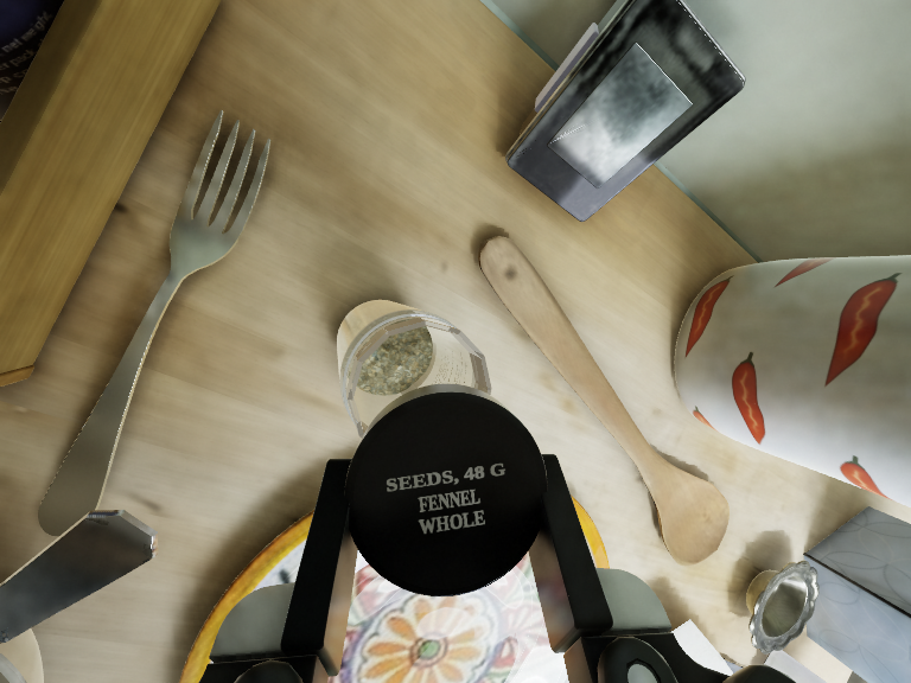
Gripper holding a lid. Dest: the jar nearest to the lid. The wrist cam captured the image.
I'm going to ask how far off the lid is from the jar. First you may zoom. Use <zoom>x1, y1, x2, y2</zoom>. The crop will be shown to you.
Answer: <zoom>230, 253, 660, 683</zoom>
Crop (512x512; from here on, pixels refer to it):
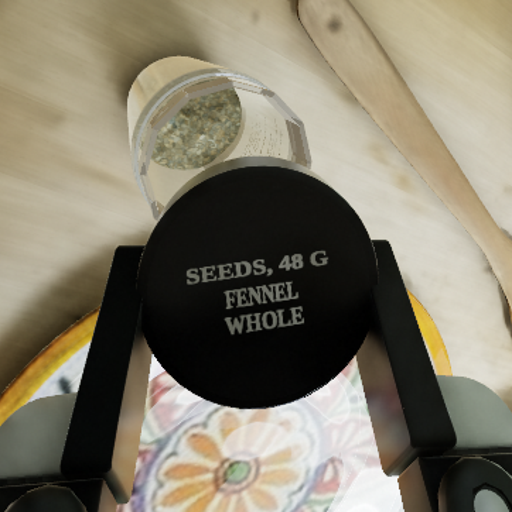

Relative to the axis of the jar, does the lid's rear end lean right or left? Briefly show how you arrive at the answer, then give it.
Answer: Leading end at (256, 262)
10 mm back along its center line: (259, 281)
If it were straight, that would be at (270, 287)
The difference has a component of 10.9 px left
At about 4.88 px/mm, that's 10.9 / 4.88 = 2.2 mm
Its rear end leans asin(2.2 / 10) = 13° that way, so its leading end points right
Answer: Left

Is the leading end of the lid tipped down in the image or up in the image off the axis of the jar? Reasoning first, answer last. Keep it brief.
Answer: Leading end at (256, 262)
10 mm back along its center line: (259, 281)
If it were straight, that would be at (270, 287)
The difference has a component of 6.8 px up in the image
At about 4.65 px/mm, that's 6.8 / 4.65 = 1.5 mm
Its rear end leans asin(1.5 / 10) = 9° that way, so its leading end points down in the image
Answer: Down

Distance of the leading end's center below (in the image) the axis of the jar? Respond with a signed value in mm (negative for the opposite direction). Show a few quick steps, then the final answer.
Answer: Leading end at (256, 262), jar at (231, 168)
Gap along the axis ≈ 11.2 mm
Pushed straight on, it lands at (242, 240)
Its miss has a component of 72.9 px down in the image
Scale that way ≈ 3.94 px/mm
Offset = 72.9 / 3.94 = 18.5 mm
Answer: 18.5

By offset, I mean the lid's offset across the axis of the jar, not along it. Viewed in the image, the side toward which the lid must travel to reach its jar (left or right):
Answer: Left

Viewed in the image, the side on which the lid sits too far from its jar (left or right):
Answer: Right

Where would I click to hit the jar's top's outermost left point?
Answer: (141, 177)

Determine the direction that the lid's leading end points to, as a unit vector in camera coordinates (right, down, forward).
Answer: [-0.09, -0.01, 1.00]

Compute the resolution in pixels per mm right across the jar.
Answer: 4.1
